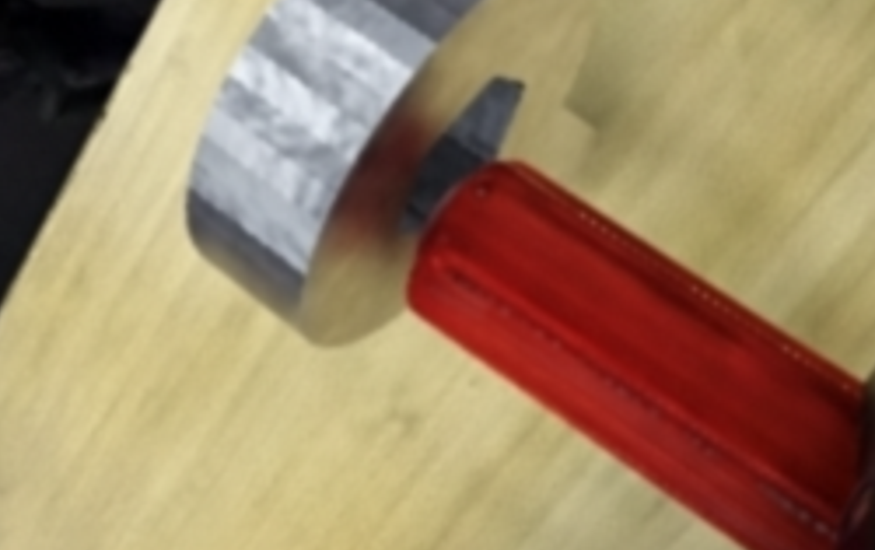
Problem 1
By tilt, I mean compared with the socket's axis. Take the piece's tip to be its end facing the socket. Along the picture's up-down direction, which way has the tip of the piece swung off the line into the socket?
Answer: Downward
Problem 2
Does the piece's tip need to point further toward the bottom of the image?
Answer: No
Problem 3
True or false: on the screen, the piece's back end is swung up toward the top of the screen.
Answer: True
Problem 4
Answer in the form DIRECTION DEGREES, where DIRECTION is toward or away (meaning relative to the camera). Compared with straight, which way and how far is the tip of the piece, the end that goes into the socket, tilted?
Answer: toward 2
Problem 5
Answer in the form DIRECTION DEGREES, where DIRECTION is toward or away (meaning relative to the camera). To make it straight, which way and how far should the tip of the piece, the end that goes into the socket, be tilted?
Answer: away 2
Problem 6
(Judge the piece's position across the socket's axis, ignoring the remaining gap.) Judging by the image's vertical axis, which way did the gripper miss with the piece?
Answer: Down
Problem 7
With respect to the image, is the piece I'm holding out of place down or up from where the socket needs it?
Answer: down
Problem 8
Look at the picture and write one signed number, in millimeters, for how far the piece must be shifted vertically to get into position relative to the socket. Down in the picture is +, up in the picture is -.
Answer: -9.1 mm
